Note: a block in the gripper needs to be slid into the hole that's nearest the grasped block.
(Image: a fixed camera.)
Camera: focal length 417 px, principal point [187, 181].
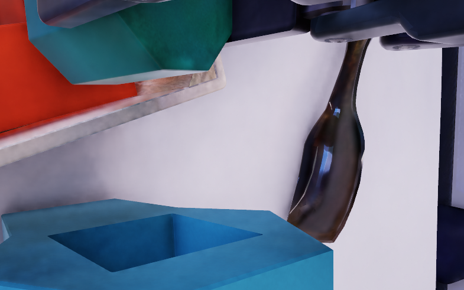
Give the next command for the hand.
Swing the block's back end 3° farther from the camera, pivoting on its leading end. Twist it 10° clockwise, as seen from its back end. Move the block 2.2 mm closer to the camera. Then slide it straight in.
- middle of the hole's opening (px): [150, 235]
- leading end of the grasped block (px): [135, 78]
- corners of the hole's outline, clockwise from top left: [46, 235], [172, 213], [264, 234], [112, 272]
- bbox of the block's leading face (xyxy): [66, 69, 213, 84]
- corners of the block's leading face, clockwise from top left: [66, 84], [156, 69], [213, 71], [121, 84]
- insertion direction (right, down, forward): [0.05, 0.99, 0.11]
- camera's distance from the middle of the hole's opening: 11.6 cm
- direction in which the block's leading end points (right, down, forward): [0.06, 0.98, 0.17]
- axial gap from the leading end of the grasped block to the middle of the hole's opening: 42.6 mm
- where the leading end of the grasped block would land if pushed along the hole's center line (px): [144, 233]
